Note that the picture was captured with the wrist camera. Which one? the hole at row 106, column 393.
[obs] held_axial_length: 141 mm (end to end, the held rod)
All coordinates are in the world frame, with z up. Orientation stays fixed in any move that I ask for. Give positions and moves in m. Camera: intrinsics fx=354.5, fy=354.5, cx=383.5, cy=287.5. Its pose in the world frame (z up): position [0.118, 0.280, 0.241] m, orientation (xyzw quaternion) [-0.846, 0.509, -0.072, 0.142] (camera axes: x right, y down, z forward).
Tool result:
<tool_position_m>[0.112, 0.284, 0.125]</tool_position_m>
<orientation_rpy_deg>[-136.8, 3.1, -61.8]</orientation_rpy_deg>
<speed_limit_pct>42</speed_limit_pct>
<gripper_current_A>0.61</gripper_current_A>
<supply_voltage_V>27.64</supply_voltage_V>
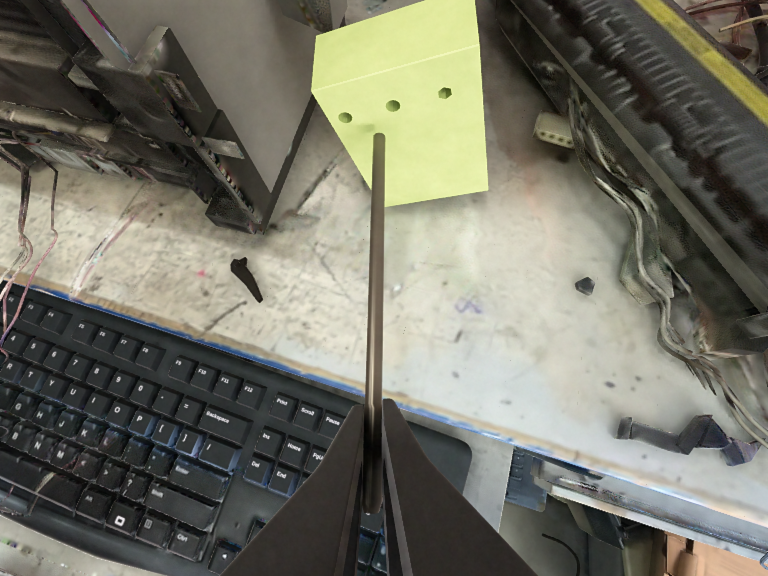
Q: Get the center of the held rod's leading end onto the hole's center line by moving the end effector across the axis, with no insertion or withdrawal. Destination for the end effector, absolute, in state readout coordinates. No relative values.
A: [0.115, 0.279, 0.134]
